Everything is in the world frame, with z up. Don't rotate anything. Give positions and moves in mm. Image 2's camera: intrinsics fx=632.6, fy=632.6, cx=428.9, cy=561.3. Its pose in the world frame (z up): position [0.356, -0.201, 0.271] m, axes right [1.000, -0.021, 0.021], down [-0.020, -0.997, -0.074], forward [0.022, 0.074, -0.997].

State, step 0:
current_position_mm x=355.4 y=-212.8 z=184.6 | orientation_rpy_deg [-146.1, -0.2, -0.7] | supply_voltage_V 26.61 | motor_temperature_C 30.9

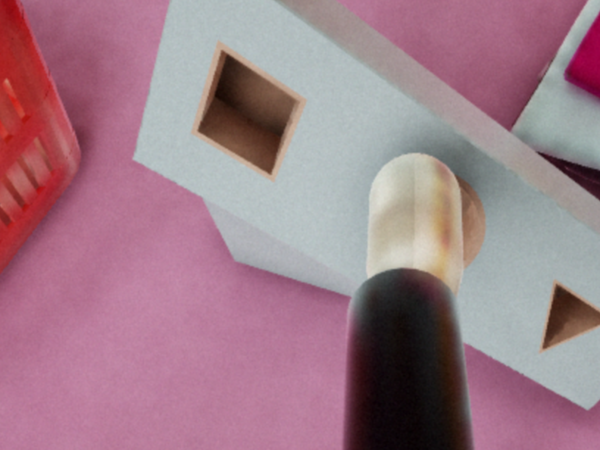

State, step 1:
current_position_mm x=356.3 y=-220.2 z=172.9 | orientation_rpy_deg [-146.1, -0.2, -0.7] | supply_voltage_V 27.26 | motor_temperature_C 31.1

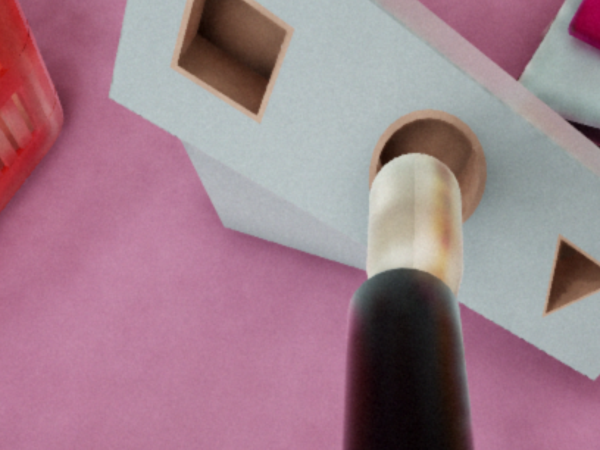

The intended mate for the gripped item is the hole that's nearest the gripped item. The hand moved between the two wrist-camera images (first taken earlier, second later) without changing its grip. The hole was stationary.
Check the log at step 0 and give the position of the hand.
x=355.4 y=-212.8 z=184.6
